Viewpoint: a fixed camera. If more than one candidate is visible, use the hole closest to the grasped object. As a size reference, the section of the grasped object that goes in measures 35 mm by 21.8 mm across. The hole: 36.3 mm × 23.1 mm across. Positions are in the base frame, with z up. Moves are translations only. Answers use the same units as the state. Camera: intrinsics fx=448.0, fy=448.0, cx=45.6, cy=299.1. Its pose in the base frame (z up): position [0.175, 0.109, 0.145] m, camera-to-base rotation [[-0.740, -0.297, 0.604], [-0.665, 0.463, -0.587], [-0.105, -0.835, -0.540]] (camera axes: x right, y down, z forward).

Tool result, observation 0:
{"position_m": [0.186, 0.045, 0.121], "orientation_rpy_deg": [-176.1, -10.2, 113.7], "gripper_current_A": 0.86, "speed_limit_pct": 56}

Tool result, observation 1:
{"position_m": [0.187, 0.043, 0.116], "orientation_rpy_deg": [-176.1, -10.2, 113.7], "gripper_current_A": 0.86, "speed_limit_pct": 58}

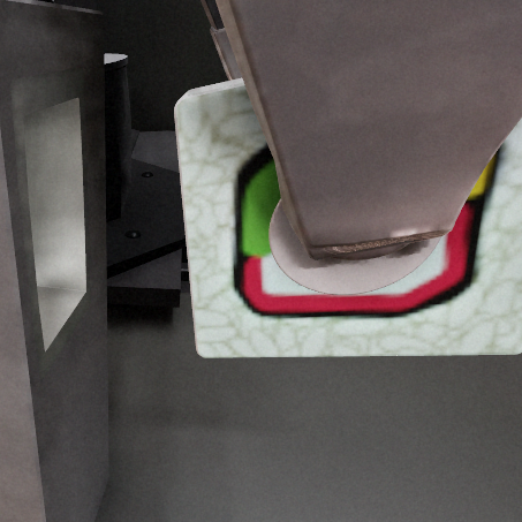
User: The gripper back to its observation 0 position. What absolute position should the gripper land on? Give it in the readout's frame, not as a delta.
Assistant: [0.186, 0.045, 0.121]
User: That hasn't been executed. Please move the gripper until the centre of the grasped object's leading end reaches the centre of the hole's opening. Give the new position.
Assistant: [0.205, 0.051, 0.115]
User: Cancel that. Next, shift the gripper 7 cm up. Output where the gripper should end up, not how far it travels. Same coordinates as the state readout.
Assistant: [0.187, 0.043, 0.186]
